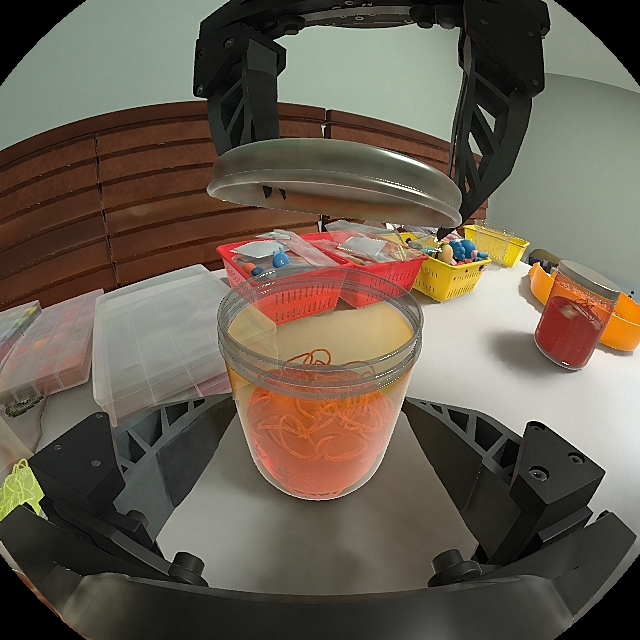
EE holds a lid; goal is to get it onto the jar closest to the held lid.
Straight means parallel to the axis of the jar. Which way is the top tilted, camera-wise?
Away from the camera.
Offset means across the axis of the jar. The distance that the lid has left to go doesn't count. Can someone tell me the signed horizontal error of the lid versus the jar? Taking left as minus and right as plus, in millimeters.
+3.7 mm
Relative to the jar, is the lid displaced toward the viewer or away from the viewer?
Toward the viewer
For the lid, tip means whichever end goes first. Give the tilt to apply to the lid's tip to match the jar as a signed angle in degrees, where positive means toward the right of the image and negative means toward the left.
+5°
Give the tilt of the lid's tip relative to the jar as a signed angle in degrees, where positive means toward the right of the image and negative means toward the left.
-5°
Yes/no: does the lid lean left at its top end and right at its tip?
no
